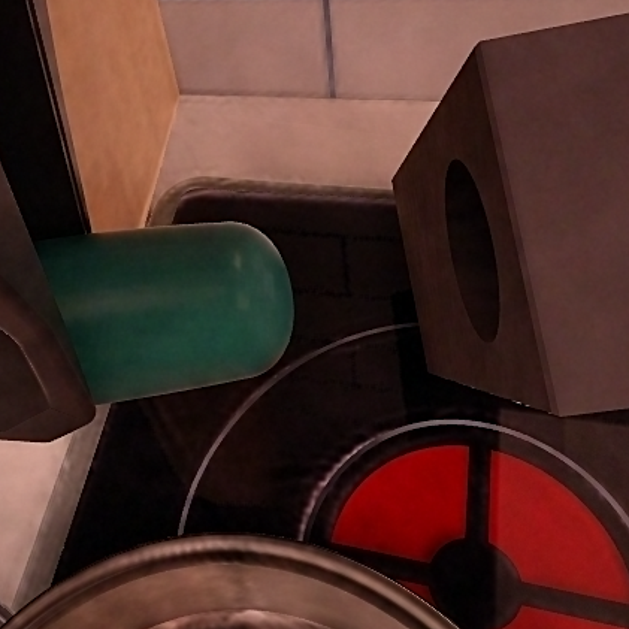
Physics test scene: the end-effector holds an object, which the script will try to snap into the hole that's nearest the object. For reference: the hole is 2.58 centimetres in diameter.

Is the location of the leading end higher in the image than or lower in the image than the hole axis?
Lower
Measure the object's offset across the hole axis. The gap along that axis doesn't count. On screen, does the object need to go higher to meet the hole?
Yes
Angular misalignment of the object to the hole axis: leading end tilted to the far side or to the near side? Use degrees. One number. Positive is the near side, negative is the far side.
3
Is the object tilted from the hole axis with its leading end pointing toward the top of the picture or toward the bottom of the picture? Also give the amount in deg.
0 degrees
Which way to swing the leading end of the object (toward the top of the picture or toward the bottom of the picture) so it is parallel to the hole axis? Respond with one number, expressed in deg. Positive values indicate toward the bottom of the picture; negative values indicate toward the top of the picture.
0
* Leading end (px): [291, 291]
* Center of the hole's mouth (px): [469, 250]
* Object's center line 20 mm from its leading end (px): [157, 310]
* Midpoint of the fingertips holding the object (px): [76, 343]
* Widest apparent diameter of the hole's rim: 188 px
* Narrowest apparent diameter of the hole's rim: 43 px
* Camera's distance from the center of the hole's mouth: 11.6 cm
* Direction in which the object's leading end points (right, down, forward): [0.97, -0.16, -0.20]
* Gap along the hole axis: 25.0 mm
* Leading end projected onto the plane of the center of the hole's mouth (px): [472, 264]
